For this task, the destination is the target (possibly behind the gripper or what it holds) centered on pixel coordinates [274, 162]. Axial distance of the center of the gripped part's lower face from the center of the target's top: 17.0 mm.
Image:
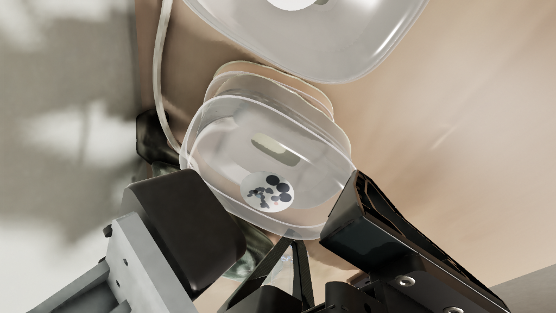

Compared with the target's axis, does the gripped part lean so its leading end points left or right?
right
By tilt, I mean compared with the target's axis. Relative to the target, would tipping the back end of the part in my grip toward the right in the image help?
Yes
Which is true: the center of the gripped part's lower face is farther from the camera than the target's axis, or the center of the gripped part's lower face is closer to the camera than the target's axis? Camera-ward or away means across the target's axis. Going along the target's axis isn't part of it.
closer
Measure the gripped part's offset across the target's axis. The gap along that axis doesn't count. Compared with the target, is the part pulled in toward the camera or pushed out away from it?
Pulled in
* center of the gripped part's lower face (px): (271, 173)
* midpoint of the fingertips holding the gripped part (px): (322, 209)
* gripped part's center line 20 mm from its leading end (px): (267, 191)
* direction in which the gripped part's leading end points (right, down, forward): [0.14, -0.55, 0.83]
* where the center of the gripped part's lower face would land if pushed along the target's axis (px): (274, 160)
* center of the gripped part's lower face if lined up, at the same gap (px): (271, 175)
